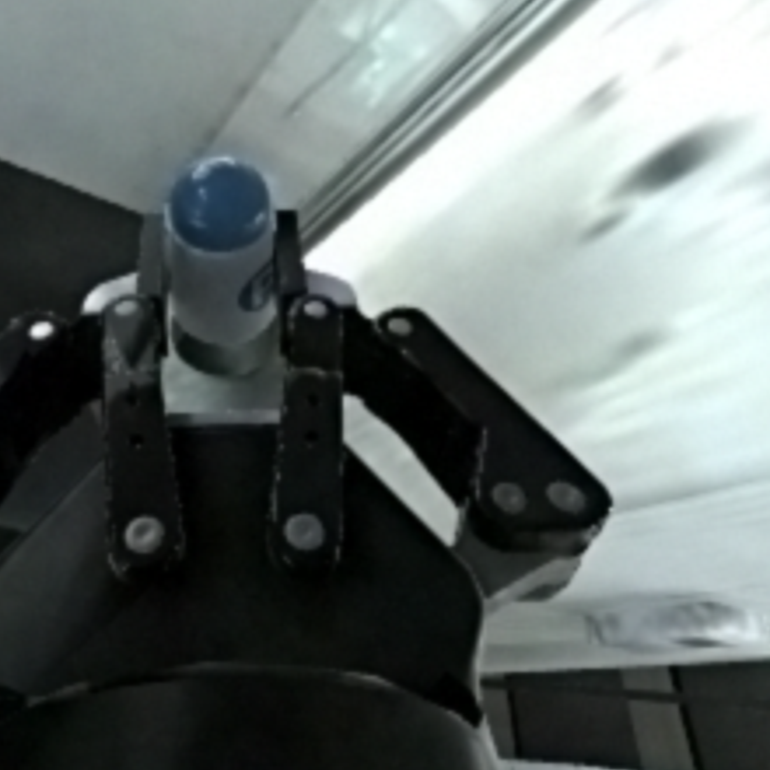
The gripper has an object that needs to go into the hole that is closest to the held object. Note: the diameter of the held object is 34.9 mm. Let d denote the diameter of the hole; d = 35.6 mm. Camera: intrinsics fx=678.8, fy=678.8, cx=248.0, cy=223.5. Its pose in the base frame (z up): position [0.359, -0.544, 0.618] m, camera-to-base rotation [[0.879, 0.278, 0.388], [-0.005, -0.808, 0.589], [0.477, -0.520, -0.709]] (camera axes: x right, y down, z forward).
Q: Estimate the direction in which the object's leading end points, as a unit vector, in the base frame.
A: [0.47, -0.03, -0.88]
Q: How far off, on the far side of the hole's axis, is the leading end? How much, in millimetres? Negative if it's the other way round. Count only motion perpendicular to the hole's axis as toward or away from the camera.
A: +6.8
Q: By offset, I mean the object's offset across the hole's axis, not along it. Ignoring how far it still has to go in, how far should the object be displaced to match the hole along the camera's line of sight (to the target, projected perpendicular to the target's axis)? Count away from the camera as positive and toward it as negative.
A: -6.8 mm
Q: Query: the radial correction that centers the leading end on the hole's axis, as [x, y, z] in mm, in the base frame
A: [-0.3, -6.7, 0.9]
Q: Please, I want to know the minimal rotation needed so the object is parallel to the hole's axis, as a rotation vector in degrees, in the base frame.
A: [-5, 1, -3]
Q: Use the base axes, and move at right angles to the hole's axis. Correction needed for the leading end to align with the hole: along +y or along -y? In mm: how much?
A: 6.7 mm -y
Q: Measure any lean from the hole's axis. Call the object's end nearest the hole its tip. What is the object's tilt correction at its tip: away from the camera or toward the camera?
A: The tip needs 6° toward the camera.
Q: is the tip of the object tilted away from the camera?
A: yes
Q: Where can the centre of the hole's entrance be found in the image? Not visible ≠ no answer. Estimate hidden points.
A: (225, 328)
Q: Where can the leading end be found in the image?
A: (224, 299)
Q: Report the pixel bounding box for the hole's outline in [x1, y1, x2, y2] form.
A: [170, 285, 280, 376]
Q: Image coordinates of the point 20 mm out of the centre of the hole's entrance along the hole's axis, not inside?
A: (224, 289)
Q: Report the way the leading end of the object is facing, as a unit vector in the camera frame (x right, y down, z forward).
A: [0.00, 0.62, 0.79]
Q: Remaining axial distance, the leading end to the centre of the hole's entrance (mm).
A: 6.3 mm
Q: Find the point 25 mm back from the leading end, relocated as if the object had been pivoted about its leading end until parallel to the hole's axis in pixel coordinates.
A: (223, 248)
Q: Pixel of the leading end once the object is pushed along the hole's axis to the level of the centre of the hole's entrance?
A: (225, 311)
